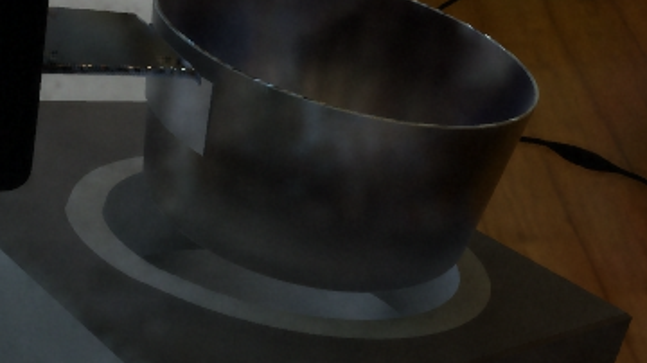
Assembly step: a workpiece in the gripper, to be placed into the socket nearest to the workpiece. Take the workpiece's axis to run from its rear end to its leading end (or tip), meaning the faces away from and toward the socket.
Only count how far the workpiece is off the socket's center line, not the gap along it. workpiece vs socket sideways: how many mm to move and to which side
2.2 mm, left

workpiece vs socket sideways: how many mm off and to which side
2.2 mm, right

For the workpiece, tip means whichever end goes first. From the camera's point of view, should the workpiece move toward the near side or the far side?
Toward the near side.

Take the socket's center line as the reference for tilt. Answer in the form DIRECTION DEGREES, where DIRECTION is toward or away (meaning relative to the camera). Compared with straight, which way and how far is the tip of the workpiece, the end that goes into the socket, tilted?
away 9

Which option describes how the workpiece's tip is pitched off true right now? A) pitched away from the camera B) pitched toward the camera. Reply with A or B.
A

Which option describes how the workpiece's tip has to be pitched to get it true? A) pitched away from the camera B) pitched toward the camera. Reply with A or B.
B
